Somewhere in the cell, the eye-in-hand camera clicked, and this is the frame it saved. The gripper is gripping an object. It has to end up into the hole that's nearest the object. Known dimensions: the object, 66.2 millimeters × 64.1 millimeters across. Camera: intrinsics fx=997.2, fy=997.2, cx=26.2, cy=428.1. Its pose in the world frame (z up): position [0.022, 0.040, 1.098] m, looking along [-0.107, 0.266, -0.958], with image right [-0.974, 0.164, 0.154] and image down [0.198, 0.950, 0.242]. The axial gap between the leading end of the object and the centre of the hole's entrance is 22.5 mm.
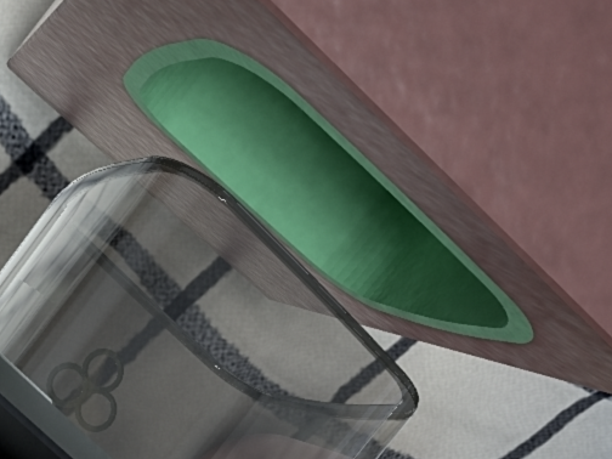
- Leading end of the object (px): (222, 295)
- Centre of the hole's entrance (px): (305, 199)
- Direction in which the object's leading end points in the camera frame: [0.61, -0.78, 0.12]
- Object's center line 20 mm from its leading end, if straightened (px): (151, 381)
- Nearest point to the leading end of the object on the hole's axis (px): (224, 297)
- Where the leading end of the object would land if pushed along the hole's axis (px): (303, 196)
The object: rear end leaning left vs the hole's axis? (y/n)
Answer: No
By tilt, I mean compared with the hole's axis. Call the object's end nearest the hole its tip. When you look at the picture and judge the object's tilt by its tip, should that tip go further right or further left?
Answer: The tip should go further right.
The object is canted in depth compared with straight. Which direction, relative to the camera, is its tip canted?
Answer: Away from the camera
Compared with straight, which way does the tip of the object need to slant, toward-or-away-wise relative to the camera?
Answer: Toward the camera
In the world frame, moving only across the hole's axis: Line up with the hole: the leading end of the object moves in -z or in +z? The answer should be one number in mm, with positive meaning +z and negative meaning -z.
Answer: -0.3
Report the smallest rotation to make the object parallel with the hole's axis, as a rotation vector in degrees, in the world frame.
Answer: [-8, 9, 3]
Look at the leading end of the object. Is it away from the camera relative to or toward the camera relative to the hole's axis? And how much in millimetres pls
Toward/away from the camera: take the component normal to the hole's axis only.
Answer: 0.5 mm toward
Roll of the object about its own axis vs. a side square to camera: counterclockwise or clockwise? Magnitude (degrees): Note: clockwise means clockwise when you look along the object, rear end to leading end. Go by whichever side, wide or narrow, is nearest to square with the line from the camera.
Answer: 21 degrees clockwise
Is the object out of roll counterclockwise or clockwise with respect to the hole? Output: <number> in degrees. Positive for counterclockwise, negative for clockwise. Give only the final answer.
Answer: -3
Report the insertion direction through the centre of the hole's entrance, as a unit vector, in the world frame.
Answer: [-0.75, -0.66, 0.00]
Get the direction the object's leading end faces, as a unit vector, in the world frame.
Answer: [-0.77, -0.61, -0.21]
